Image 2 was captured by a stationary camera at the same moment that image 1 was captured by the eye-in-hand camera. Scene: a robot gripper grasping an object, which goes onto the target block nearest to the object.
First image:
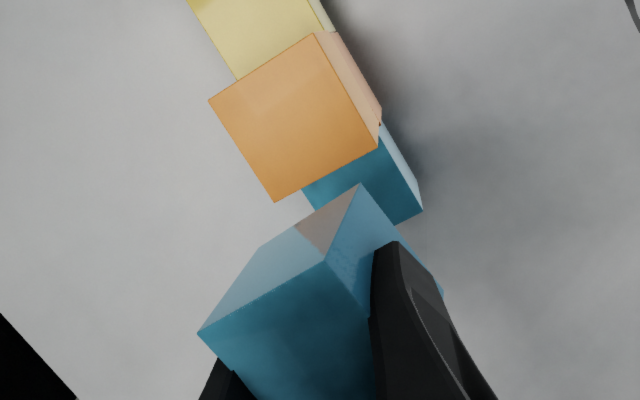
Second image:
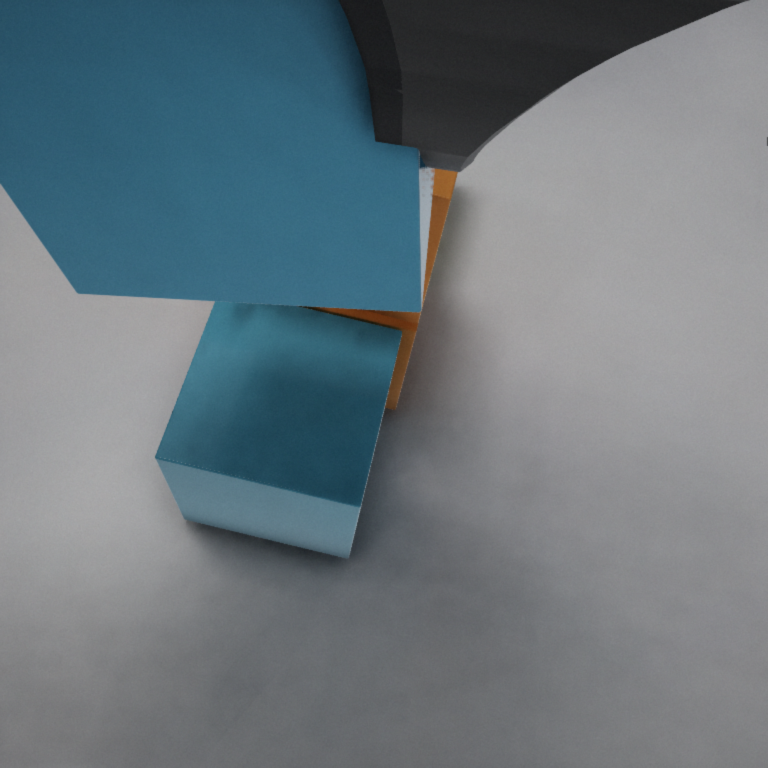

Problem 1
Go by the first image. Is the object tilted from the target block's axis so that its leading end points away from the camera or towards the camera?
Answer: towards
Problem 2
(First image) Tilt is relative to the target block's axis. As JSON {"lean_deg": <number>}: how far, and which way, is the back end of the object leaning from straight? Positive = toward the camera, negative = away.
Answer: {"lean_deg": -5.5}
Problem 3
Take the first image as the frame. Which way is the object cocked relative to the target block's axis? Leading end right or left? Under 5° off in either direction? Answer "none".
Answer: right
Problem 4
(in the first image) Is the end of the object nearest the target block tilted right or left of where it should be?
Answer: right
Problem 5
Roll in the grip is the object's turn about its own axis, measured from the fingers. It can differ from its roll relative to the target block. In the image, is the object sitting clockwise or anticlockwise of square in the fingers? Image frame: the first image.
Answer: anticlockwise
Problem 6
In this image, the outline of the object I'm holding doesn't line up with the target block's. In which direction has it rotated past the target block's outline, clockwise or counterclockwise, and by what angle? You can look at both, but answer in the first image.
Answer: Counterclockwise, 6.3°.
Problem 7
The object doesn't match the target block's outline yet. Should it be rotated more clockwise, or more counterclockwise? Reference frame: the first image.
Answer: It should be rotated more clockwise.
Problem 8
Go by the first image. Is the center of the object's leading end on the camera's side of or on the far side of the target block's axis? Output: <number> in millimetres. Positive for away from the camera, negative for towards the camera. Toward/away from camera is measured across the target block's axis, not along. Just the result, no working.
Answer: 0.4
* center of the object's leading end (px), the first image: (347, 268)
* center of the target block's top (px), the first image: (358, 194)
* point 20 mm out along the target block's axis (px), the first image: (355, 212)
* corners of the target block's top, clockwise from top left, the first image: (292, 177), (376, 129), (424, 211), (342, 253)
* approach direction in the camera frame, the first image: [0.13, -0.35, 0.93]
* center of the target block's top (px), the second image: (285, 390)
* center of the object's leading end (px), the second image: (275, 173)
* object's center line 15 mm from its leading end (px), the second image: (250, 72)
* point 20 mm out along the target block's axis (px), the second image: (283, 340)
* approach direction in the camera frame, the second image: [-0.10, 0.45, 0.89]
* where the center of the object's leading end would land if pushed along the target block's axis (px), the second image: (284, 391)
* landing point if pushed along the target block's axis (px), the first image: (358, 195)
